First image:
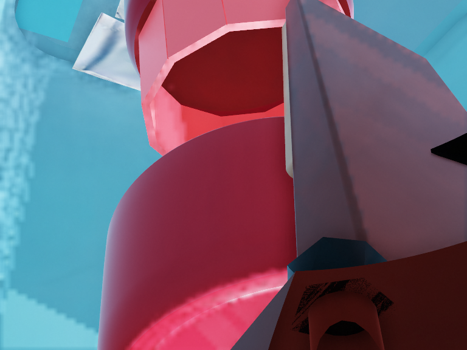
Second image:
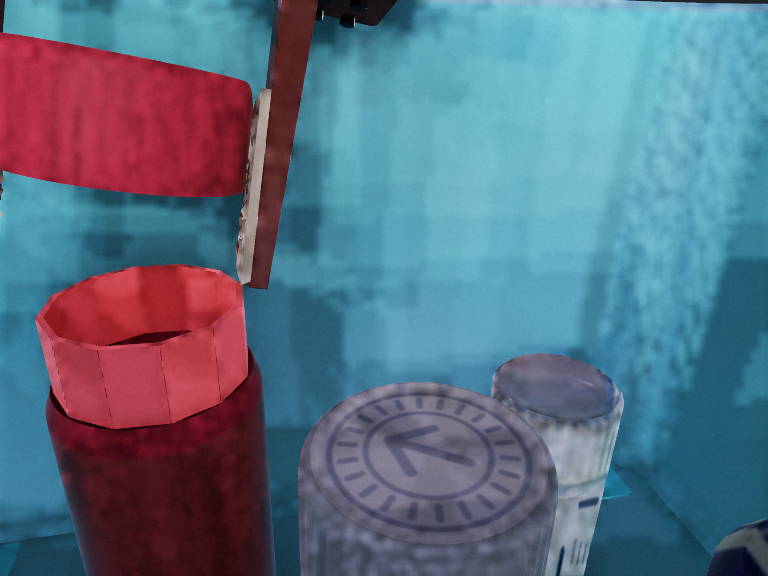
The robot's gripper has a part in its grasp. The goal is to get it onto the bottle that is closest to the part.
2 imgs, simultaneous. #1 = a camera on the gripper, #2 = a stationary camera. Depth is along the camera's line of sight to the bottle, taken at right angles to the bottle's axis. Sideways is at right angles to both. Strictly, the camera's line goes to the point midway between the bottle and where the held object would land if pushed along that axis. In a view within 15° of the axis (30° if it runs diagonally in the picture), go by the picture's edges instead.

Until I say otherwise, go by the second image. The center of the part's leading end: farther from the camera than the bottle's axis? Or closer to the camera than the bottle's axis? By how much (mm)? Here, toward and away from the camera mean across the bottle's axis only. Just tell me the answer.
Farther, 2.7 mm

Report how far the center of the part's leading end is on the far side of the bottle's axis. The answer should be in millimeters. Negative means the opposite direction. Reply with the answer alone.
2.7

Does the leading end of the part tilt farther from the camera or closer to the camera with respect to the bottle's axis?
Closer

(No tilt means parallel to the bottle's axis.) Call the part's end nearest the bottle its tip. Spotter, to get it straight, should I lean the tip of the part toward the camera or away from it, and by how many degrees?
Away from the camera, 5.4°

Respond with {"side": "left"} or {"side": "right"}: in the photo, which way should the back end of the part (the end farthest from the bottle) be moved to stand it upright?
{"side": "left"}
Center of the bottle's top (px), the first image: [258, 114]
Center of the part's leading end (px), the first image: [270, 247]
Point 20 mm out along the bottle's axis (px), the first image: [278, 203]
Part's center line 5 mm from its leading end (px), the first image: [275, 273]
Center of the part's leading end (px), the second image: [123, 172]
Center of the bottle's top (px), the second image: [145, 300]
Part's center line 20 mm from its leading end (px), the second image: [129, 70]
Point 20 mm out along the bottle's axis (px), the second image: [132, 213]
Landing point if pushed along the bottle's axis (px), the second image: [142, 296]
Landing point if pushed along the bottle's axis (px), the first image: [243, 114]

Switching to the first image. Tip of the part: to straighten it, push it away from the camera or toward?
Toward

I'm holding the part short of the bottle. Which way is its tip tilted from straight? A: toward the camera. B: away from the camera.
B
